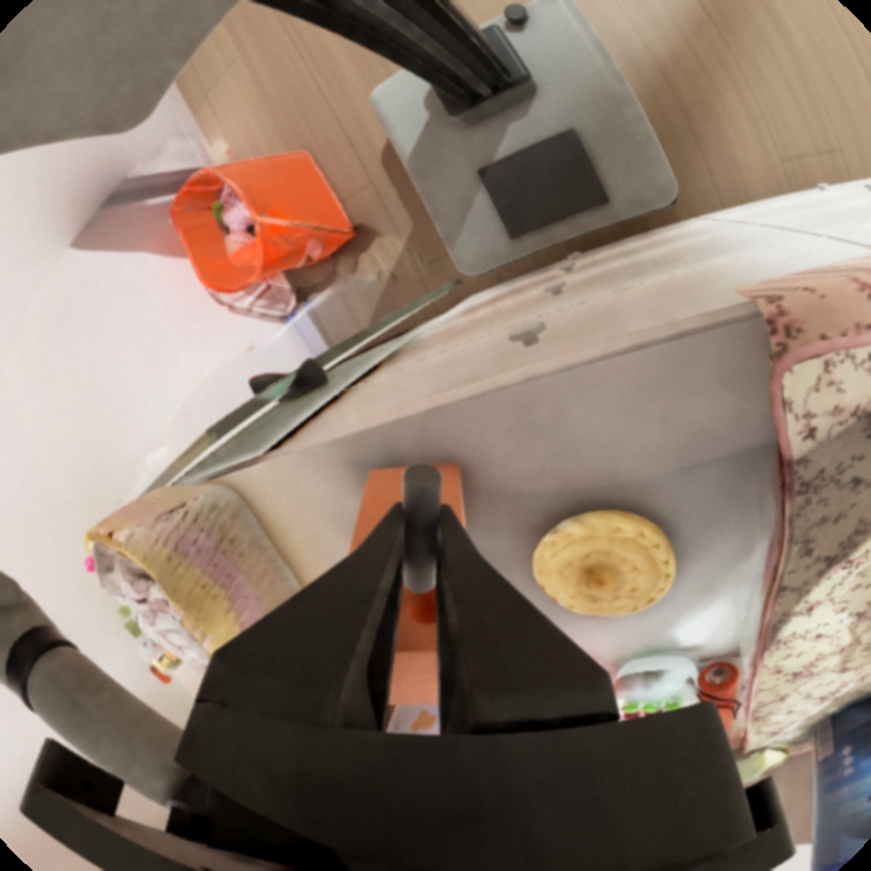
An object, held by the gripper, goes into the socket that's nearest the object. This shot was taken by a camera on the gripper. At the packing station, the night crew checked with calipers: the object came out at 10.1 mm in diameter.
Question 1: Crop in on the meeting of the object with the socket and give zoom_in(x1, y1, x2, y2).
zoom_in(340, 490, 510, 660)
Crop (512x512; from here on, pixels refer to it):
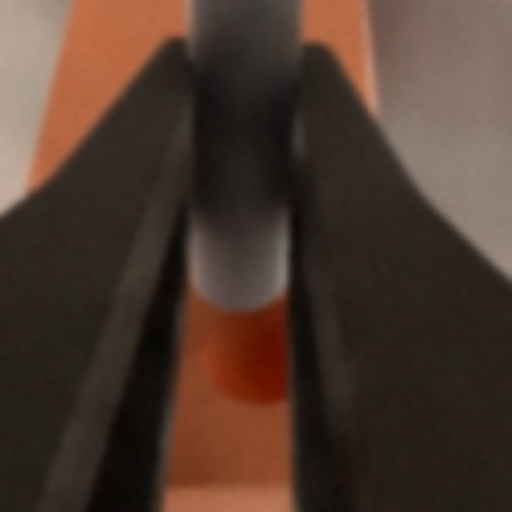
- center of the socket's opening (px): (267, 350)
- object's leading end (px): (239, 282)
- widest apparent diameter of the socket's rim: 134 px
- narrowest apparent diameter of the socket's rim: 104 px
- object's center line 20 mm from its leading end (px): (241, 155)
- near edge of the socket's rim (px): (280, 402)
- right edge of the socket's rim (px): (333, 335)
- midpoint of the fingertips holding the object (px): (246, 87)
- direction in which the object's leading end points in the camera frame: [-0.04, 0.86, 0.52]
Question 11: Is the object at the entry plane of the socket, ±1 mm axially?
no
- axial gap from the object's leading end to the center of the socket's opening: 13.2 mm
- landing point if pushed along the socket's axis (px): (255, 353)
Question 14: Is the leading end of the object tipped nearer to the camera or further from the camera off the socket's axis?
further
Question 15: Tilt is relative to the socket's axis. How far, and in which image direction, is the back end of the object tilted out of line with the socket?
8.6° to the right
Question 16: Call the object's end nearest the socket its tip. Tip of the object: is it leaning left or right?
Left.
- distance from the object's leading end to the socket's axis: 1.4 mm
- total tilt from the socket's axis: 9.0°
